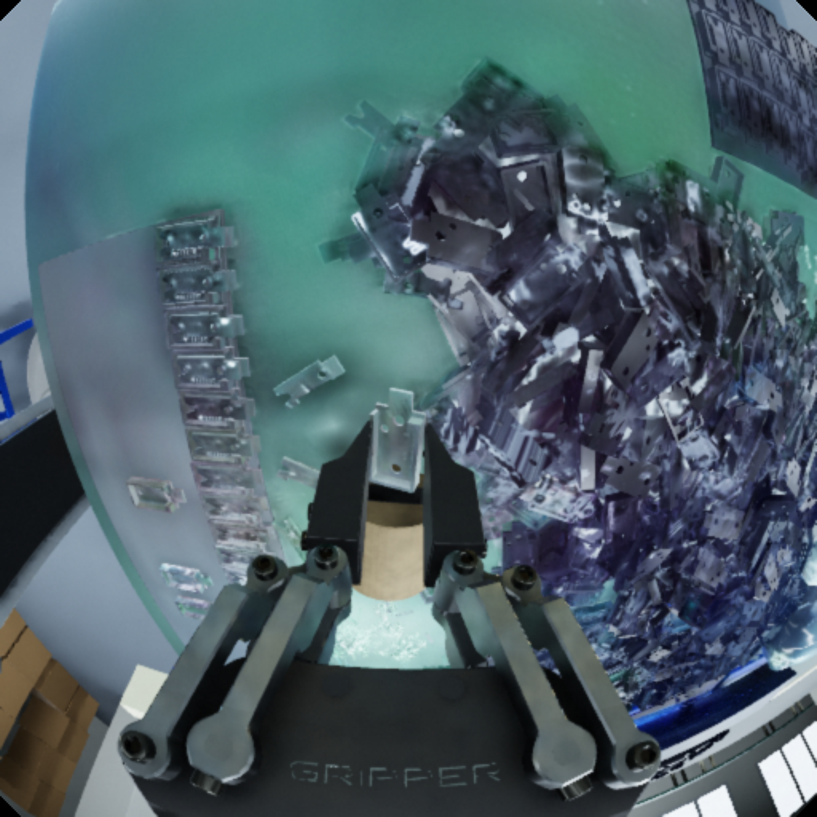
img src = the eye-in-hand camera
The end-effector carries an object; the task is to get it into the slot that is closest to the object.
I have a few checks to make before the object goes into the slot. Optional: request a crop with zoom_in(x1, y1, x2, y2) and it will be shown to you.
zoom_in(310, 360, 520, 570)
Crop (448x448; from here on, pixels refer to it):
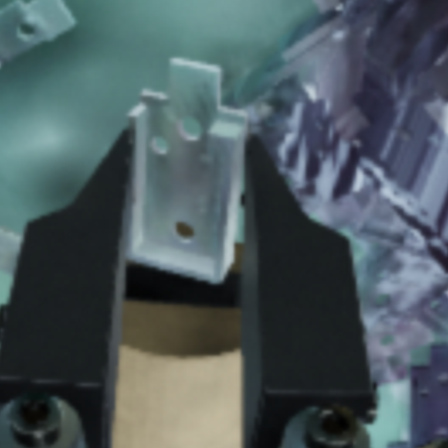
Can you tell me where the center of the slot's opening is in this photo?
[179, 286]
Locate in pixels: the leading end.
[178, 262]
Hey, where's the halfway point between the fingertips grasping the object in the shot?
[186, 139]
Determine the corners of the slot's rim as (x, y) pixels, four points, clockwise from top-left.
[121, 265], [237, 274], [239, 306], [116, 297]
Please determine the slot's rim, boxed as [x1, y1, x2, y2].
[116, 265, 239, 306]
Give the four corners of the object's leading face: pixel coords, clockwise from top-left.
[138, 240], [232, 265], [221, 285], [124, 258]
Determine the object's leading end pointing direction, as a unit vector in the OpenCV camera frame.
[-0.07, 0.90, 0.43]
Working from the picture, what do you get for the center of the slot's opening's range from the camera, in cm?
15.5 cm
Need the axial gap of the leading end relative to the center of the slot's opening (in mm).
6.0
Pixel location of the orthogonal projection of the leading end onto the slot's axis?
[181, 259]
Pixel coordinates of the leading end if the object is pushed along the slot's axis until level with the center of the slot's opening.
[176, 288]
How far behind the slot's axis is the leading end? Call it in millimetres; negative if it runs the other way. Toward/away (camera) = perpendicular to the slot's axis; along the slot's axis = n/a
-0.9
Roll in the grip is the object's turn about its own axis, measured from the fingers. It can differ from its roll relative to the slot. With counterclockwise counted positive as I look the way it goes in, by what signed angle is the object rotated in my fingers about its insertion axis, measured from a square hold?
-20°
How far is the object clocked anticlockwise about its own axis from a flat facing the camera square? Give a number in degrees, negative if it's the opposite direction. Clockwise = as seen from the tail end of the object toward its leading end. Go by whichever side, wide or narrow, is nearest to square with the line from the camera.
-19
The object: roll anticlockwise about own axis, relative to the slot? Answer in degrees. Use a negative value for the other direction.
-19
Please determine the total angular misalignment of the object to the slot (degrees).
3
